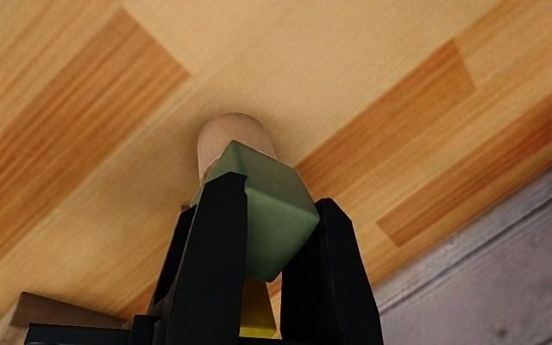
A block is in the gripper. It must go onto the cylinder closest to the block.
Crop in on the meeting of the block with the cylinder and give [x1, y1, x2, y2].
[160, 100, 330, 270]
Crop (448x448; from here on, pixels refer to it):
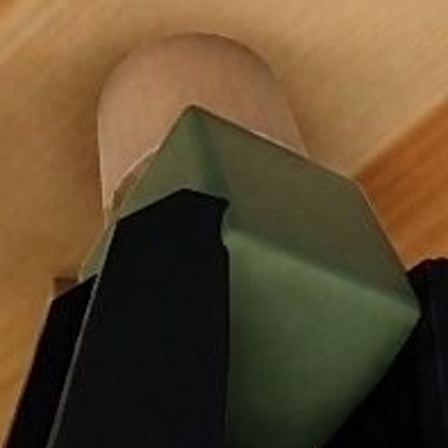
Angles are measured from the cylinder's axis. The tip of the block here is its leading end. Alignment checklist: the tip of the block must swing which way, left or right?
right
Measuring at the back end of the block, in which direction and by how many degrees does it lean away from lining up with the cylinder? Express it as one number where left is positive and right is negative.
-2°
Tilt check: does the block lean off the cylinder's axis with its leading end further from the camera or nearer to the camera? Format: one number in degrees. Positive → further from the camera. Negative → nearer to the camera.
0
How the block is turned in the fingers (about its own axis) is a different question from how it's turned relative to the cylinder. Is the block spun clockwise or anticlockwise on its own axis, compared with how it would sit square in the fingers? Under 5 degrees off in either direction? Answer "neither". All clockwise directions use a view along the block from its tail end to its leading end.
clockwise
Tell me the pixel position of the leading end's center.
[220, 227]
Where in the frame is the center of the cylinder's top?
[217, 224]
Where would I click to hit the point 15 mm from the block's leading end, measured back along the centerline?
[242, 300]
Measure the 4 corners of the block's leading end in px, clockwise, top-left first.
[189, 97], [363, 183], [246, 337], [73, 273]
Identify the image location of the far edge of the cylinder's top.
[237, 306]
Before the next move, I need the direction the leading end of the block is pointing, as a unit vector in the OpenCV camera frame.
[-0.24, -0.53, 0.81]
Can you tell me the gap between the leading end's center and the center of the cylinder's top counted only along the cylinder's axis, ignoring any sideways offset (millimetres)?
1.2
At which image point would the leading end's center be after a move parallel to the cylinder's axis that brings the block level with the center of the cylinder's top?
[219, 222]
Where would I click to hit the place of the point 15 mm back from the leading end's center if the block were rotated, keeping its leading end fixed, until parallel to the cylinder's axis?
[238, 301]
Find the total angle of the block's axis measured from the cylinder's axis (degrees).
2
